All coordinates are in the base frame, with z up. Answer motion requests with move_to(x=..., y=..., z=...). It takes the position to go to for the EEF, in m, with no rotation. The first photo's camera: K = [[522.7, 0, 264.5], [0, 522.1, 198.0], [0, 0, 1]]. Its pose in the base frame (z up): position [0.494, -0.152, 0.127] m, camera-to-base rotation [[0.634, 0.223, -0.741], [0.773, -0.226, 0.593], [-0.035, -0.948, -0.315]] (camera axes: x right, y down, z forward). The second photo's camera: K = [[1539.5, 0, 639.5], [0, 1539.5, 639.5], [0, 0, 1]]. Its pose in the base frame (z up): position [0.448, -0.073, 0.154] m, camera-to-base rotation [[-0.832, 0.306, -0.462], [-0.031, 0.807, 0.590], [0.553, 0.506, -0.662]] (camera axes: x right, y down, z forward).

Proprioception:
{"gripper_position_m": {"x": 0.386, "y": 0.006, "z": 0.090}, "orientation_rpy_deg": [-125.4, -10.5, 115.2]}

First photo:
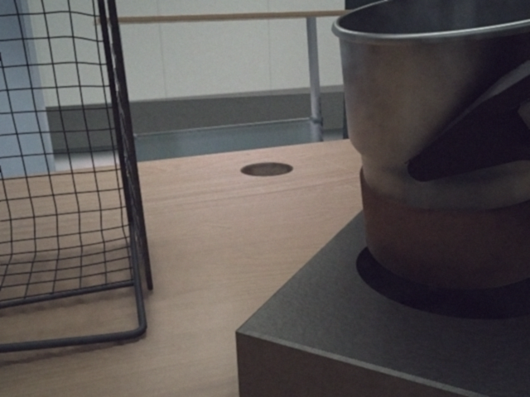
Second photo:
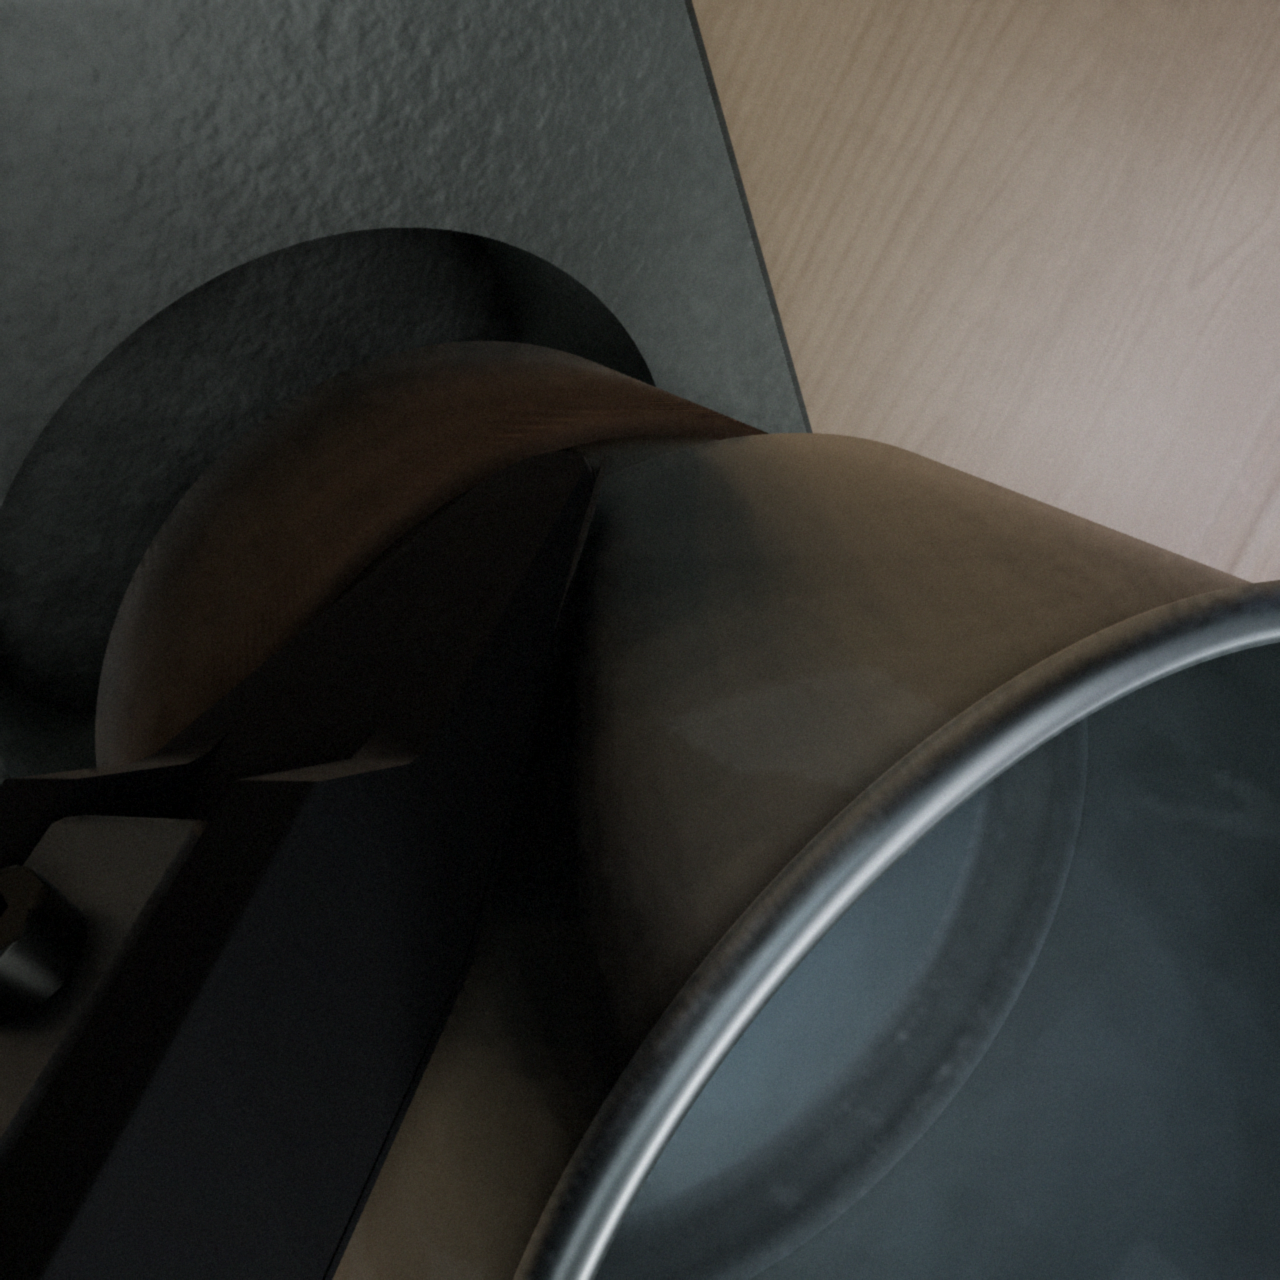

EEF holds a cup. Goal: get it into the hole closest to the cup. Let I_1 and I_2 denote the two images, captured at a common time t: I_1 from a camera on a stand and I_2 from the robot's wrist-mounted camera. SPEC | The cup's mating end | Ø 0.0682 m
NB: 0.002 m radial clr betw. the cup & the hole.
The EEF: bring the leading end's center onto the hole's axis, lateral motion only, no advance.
move_to(x=0.390, y=-0.001, z=0.090)
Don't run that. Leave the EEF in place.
move_to(x=0.386, y=0.006, z=0.090)
